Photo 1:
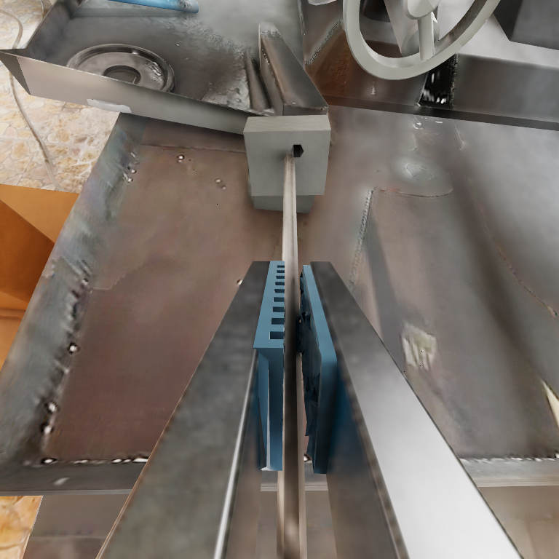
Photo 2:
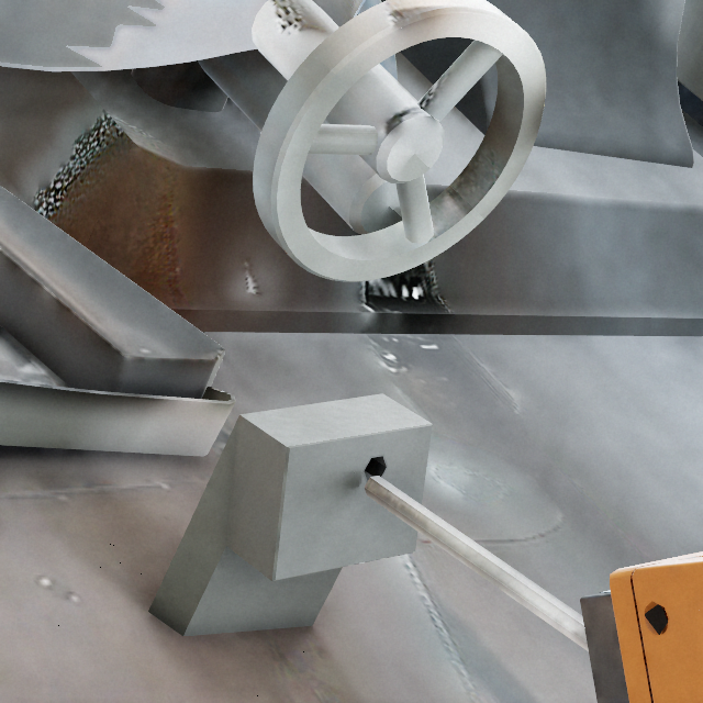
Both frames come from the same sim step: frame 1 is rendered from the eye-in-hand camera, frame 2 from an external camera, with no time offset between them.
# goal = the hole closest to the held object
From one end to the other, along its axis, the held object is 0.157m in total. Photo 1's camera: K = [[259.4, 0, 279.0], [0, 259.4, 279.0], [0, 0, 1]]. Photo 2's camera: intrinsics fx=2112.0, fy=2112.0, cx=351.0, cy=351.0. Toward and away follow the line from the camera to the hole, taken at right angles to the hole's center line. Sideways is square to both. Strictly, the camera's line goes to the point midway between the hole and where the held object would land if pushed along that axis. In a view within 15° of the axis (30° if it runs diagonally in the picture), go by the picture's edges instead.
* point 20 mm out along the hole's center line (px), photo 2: (421, 499)

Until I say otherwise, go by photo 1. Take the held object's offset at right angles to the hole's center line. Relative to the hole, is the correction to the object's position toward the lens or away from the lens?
Toward the lens

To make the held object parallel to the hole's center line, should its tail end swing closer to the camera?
yes
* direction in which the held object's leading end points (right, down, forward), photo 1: [0.02, -0.78, 0.63]

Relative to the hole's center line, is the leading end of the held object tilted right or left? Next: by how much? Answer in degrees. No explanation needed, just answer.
left, 1°
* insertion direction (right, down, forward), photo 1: [0.04, -0.76, 0.65]
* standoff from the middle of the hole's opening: 5 mm
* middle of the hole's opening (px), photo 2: (375, 469)
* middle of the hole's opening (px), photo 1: (297, 151)

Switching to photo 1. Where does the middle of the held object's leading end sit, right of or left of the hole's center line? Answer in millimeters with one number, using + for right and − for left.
-4

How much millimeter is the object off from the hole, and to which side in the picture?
4 mm to the left
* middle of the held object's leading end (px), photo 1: (289, 158)
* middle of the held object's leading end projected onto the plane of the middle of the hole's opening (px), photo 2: (361, 478)
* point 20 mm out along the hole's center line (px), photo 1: (297, 168)
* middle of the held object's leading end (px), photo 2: (372, 485)
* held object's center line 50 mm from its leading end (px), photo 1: (289, 216)
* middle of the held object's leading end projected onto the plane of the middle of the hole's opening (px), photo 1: (289, 154)
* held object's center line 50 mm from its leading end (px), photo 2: (495, 571)

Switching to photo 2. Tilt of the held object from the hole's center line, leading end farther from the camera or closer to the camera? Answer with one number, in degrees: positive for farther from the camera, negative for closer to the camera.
-2

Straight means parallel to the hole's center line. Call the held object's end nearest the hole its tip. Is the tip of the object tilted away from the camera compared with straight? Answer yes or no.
no

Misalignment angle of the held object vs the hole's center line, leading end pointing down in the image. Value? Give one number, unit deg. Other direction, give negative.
-1
